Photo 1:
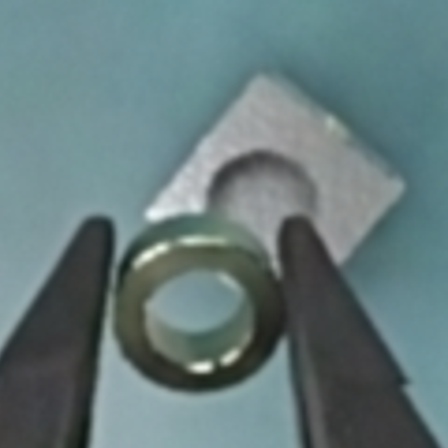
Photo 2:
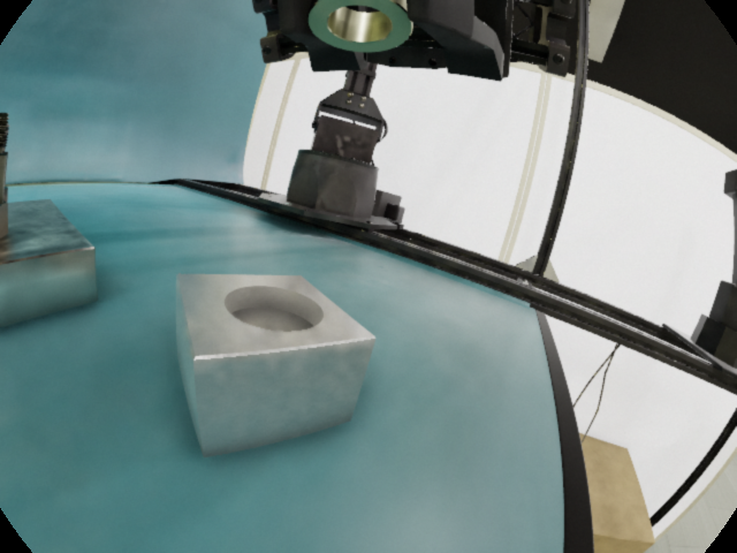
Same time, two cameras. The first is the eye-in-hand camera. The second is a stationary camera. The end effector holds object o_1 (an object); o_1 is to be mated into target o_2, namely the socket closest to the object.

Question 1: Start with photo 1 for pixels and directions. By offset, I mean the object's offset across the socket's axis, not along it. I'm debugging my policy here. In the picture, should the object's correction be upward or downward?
Downward
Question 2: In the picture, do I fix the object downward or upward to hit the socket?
Fix it downward in the picture.
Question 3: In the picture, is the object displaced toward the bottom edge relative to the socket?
No
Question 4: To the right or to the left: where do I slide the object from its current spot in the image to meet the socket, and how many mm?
To the right, 6.3 mm
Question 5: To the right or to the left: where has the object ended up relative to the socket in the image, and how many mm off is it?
To the left, 6.3 mm
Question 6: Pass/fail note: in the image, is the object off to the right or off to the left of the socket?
Off to the left
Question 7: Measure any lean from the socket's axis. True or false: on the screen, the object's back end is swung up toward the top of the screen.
False
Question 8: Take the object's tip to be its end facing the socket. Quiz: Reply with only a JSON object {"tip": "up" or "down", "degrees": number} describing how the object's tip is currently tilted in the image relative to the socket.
{"tip": "up", "degrees": 6}
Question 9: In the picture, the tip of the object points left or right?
left
